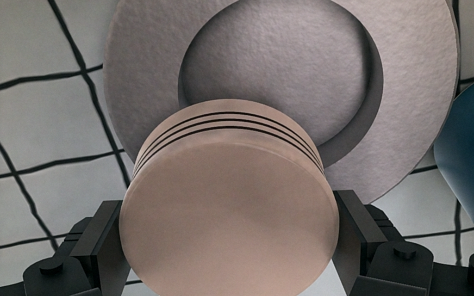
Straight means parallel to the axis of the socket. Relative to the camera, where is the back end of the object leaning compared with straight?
Toward the camera
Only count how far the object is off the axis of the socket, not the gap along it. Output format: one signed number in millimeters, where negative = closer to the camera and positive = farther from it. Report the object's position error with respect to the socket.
25.8
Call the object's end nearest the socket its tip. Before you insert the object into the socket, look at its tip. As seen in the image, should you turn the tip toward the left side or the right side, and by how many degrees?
The right side, 2 degrees
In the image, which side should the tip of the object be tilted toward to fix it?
Right
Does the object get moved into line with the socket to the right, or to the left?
right
